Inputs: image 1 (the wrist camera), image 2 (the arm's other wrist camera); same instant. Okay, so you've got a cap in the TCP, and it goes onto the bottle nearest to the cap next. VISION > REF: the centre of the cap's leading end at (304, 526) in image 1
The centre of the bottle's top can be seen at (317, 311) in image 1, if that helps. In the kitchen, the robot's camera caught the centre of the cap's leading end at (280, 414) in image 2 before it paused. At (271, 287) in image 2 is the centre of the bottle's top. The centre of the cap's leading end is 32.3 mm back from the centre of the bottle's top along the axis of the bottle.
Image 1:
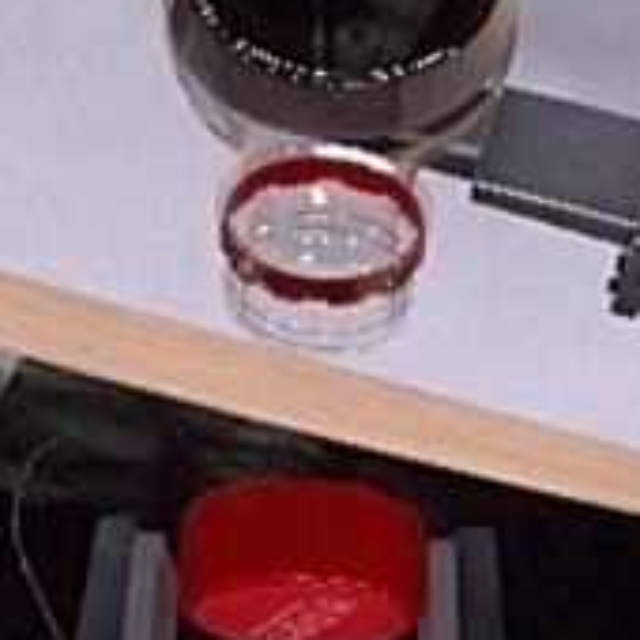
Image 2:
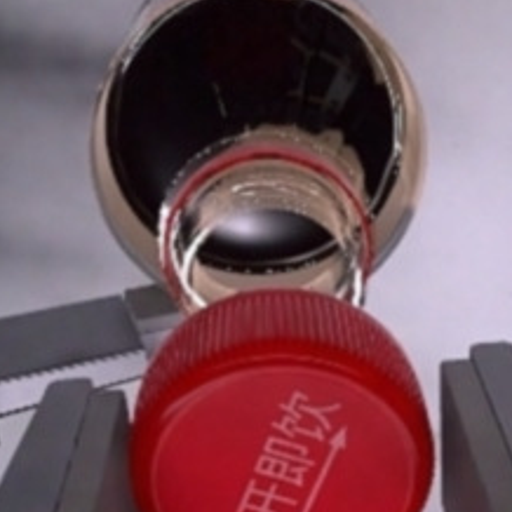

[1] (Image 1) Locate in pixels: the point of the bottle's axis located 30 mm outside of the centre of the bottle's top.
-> (303, 510)
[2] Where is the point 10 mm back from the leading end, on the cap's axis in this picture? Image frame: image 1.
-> (301, 602)
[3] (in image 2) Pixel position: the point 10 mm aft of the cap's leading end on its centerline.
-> (282, 468)
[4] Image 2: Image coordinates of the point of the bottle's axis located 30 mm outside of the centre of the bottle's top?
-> (281, 399)
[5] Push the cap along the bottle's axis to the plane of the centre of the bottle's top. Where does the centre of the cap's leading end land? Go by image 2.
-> (269, 291)
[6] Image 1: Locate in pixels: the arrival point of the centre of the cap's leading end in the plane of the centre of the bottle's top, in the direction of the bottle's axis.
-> (319, 309)
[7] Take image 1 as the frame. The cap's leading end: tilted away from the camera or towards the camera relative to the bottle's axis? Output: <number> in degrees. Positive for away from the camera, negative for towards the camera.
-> 0
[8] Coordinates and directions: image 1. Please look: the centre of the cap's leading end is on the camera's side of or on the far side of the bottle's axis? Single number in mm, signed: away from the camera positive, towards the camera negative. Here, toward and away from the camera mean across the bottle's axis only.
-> -0.5
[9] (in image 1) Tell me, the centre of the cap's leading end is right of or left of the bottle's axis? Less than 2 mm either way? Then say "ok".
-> ok
